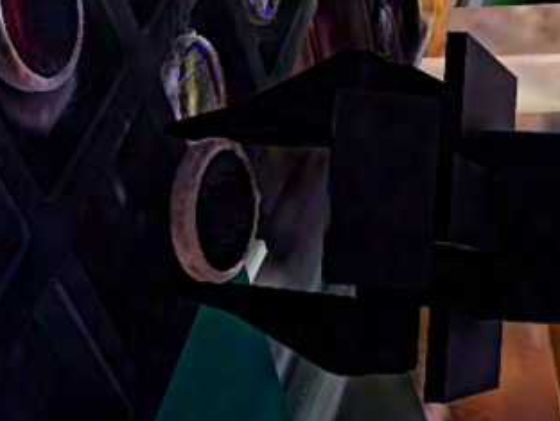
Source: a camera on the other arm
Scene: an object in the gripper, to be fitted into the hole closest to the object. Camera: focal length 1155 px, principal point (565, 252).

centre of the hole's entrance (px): (147, 240)
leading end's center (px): (203, 209)
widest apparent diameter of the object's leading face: 142 px
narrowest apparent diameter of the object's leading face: 72 px
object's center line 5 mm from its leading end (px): (218, 210)
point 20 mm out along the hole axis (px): (209, 238)
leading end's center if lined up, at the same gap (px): (196, 239)
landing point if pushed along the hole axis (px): (154, 210)
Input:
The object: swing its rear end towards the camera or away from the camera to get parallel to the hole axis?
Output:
away
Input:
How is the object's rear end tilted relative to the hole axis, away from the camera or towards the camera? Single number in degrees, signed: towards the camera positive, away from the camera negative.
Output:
5
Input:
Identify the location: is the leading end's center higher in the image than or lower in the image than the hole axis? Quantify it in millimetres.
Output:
higher, 9.1 mm
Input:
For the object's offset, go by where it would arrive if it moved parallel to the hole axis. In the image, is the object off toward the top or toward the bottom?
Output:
Top
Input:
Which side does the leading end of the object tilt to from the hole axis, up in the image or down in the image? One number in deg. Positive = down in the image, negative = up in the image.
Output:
-4
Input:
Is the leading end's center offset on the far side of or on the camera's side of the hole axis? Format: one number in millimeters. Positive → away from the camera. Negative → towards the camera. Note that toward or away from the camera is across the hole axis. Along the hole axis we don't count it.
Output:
5.4
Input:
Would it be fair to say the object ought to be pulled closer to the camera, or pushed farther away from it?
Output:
pulled
